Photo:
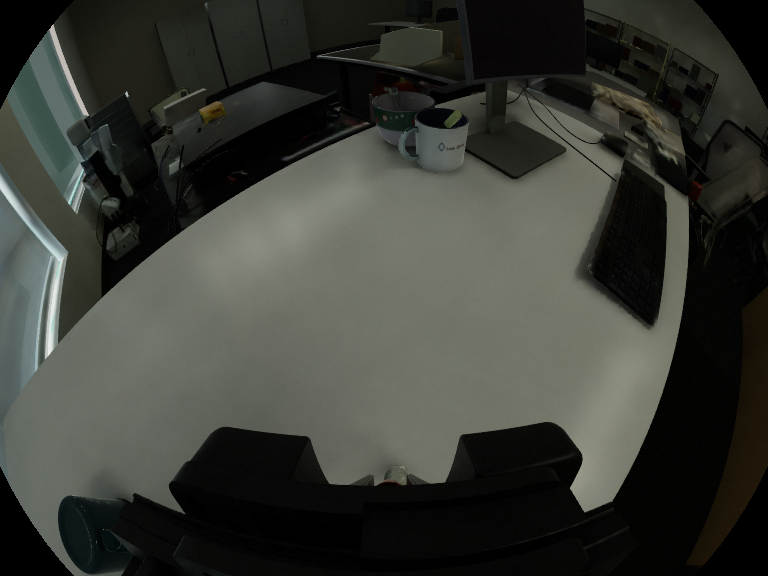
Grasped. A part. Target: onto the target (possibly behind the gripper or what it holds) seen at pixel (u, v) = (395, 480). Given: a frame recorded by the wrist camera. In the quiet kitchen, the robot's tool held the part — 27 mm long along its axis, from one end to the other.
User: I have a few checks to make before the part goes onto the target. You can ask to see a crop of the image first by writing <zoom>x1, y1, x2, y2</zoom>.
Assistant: <zoom>320, 440, 420, 540</zoom>
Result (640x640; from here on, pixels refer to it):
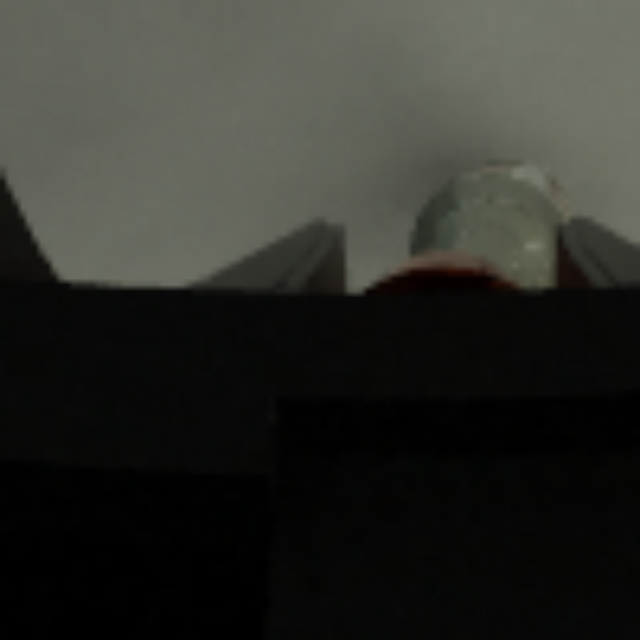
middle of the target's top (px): [485, 259]
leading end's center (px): [450, 328]
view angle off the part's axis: 13 degrees

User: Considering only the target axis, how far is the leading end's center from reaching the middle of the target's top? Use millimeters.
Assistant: Unclear from nearly end-on: about 13 to 34 mm. A look from the side would settle it.
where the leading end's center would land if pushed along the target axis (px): [455, 306]

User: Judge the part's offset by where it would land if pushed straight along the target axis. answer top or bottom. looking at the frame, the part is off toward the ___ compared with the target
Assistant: bottom
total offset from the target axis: 6 mm
